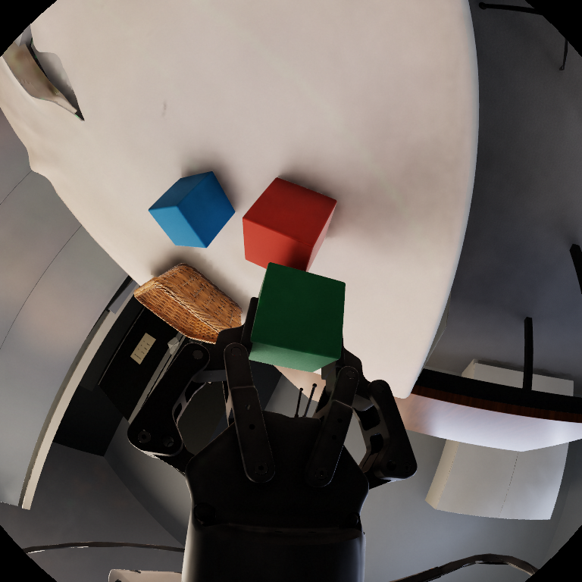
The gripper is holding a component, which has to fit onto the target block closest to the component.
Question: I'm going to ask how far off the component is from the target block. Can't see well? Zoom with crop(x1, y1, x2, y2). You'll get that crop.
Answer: crop(170, 80, 420, 330)
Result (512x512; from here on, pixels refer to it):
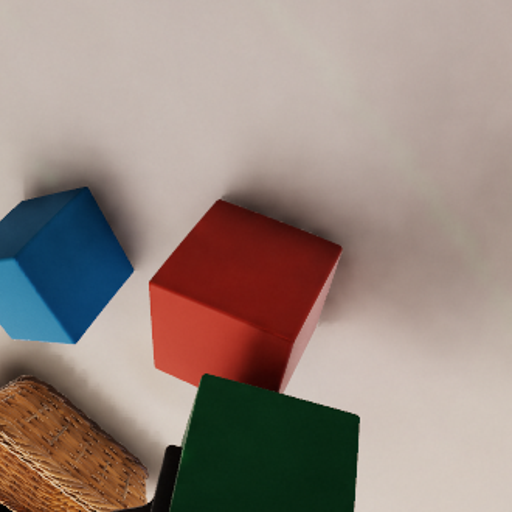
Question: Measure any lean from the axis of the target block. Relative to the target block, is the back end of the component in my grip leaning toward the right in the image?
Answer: Yes
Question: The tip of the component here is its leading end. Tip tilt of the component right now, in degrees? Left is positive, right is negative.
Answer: +15°
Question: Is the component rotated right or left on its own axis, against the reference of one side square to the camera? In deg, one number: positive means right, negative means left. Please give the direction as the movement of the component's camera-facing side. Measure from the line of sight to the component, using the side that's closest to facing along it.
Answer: 11
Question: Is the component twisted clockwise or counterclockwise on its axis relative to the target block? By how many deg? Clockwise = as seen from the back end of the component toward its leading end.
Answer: 7 degrees clockwise
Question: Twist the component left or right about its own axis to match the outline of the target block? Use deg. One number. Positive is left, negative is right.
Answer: 7
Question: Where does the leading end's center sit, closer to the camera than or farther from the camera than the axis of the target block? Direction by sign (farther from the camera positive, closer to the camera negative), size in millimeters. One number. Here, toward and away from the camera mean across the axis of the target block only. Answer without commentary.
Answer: 4.9
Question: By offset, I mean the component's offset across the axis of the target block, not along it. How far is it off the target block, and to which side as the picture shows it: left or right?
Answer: 26.6 mm to the right
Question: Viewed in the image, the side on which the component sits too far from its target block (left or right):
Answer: Right
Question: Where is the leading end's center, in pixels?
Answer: (263, 429)
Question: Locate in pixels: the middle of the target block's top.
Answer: (213, 357)
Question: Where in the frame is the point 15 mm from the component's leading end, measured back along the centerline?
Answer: (256, 469)
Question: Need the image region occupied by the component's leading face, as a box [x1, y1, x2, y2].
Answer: [181, 370, 361, 473]
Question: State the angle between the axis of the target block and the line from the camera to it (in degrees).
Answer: 58
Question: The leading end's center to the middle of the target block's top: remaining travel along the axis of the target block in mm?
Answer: 11.9 mm
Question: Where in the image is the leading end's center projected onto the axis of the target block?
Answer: (196, 383)
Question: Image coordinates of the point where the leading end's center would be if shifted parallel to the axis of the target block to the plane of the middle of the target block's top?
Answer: (277, 401)
